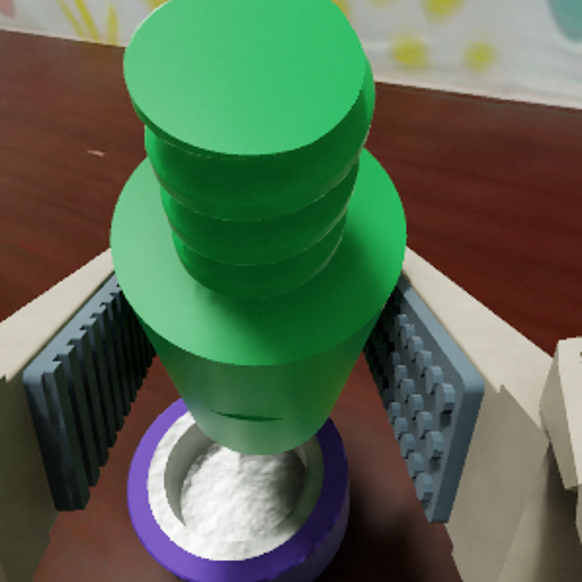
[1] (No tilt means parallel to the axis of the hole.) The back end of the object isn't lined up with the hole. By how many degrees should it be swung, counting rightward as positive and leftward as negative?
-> -3°
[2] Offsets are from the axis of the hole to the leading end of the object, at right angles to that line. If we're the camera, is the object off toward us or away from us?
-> away from us
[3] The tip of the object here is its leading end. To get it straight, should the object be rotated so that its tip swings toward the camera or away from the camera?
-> Toward the camera
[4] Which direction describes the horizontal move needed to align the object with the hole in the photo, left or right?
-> Left
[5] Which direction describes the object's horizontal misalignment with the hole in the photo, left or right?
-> Right
